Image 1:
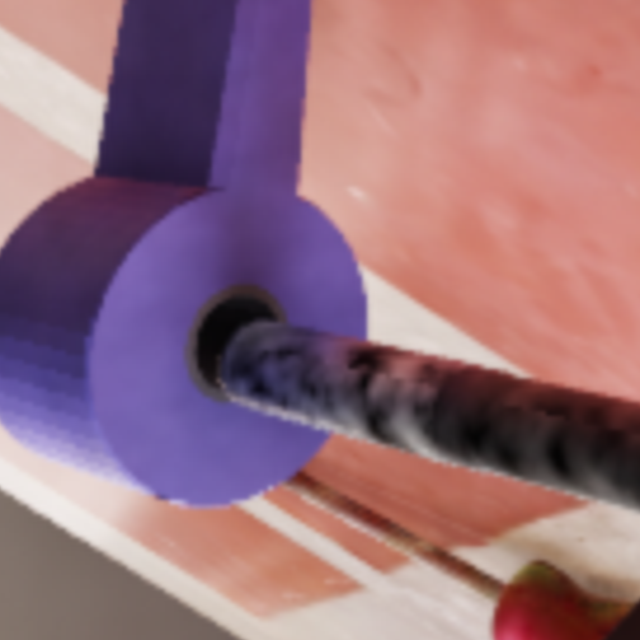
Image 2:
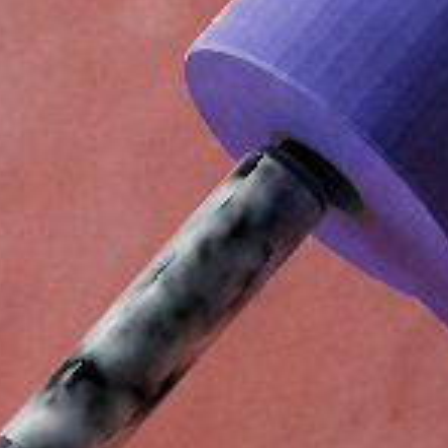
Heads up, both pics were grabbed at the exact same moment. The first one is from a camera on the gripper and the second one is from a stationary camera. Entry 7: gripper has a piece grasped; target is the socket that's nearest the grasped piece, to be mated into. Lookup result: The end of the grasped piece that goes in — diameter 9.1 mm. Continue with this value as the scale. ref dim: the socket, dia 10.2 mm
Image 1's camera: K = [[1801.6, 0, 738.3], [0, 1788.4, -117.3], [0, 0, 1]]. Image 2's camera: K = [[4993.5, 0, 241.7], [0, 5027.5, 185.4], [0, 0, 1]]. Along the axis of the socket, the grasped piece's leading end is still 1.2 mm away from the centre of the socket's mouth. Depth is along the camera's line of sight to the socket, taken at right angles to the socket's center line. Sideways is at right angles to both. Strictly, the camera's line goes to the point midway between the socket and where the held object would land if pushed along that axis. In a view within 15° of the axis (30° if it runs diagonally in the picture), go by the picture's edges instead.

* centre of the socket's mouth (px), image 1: (238, 343)
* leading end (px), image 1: (251, 362)
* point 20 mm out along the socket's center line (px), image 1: (346, 367)
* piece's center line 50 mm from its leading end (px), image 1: (557, 436)
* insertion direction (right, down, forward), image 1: [-0.73, 0.05, 0.68]
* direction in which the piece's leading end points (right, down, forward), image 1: [-0.73, 0.05, 0.69]
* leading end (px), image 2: (296, 173)
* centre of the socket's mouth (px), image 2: (322, 177)
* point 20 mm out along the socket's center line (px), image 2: (184, 334)
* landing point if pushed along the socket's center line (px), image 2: (303, 164)
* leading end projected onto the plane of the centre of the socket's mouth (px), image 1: (245, 360)
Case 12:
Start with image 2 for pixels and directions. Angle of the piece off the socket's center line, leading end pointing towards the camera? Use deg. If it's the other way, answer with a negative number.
-1
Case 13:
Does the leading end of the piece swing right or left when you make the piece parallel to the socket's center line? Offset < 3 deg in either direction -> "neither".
neither
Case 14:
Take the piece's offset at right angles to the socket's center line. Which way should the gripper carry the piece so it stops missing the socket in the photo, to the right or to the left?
It should carry it to the right.
